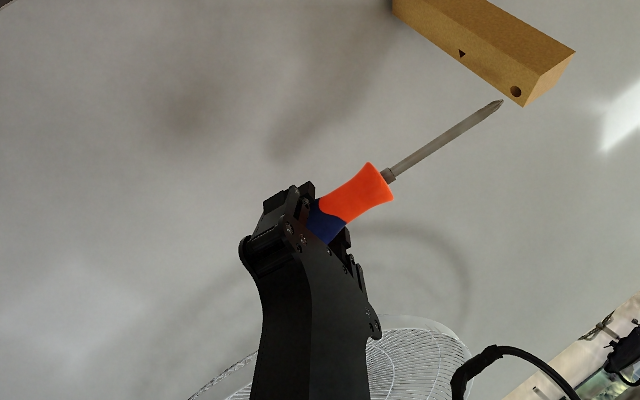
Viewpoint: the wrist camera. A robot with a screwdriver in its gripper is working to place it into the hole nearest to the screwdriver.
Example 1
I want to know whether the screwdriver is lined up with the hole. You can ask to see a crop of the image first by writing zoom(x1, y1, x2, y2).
zoom(440, 50, 540, 150)
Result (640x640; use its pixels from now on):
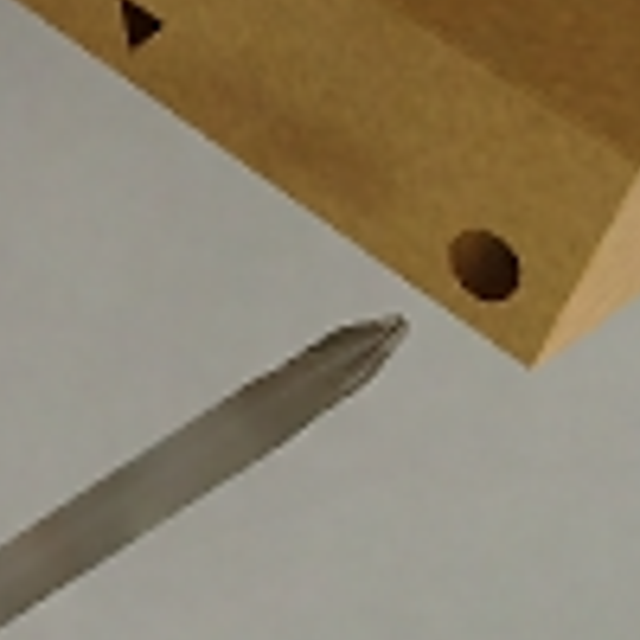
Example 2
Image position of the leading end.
(403, 322)
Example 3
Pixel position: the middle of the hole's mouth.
(484, 265)
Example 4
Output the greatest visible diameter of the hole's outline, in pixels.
82 px
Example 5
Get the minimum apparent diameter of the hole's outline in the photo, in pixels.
63 px
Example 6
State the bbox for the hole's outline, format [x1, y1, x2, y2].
[449, 228, 520, 302]
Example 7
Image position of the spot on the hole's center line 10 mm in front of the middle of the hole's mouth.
(399, 324)
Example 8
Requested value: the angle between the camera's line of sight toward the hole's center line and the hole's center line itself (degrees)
50.7 degrees
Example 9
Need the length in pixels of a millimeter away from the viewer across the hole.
8.4
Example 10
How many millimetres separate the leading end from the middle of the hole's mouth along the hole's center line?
10.0 mm
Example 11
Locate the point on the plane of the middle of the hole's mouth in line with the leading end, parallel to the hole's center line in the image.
(489, 263)
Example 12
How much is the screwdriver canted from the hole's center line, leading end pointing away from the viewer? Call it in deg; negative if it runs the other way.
-15.7
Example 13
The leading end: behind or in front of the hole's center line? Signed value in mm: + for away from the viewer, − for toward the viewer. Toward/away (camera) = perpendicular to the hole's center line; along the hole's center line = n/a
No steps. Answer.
-0.6
